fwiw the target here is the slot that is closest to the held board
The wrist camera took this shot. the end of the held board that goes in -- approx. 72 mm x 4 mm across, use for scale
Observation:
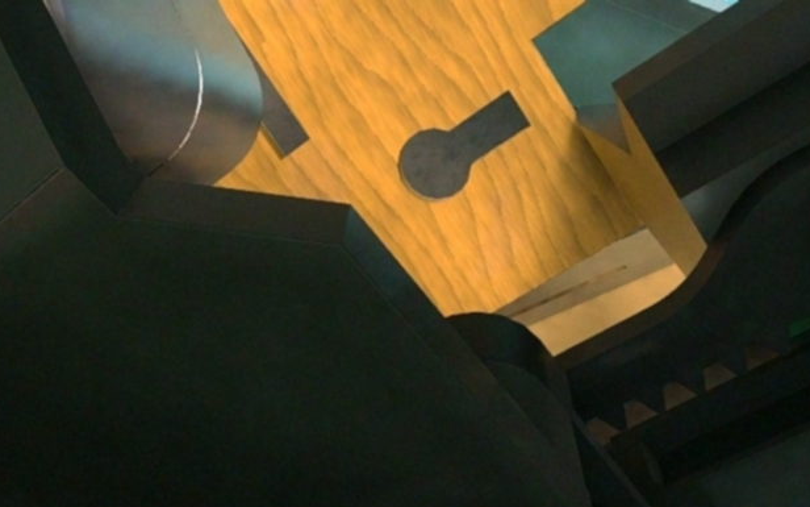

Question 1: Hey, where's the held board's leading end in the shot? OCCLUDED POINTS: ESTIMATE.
[488, 313]
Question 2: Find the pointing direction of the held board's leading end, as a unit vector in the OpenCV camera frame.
[0.56, 0.81, 0.17]
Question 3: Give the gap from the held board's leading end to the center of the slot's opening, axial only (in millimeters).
9.8 mm
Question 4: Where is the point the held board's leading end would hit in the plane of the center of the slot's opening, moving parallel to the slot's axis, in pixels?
[507, 353]
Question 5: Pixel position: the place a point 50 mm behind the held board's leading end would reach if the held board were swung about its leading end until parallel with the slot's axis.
[385, 92]
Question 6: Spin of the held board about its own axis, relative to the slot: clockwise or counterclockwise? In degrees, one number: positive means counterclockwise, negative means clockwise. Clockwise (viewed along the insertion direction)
-7
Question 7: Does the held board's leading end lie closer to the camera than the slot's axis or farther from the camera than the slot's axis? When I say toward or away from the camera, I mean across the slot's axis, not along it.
Closer
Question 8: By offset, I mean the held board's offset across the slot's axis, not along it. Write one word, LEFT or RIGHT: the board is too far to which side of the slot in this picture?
RIGHT
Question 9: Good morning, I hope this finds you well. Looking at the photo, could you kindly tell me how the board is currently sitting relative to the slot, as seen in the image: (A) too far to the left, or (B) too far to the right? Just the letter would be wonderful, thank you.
B
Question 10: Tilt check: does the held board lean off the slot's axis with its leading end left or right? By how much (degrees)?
Right, 9°
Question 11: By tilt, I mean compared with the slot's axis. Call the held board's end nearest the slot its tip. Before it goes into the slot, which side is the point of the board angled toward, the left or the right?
It's angled toward the right.
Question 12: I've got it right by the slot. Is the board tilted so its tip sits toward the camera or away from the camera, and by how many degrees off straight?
Tip away from the camera, 2°
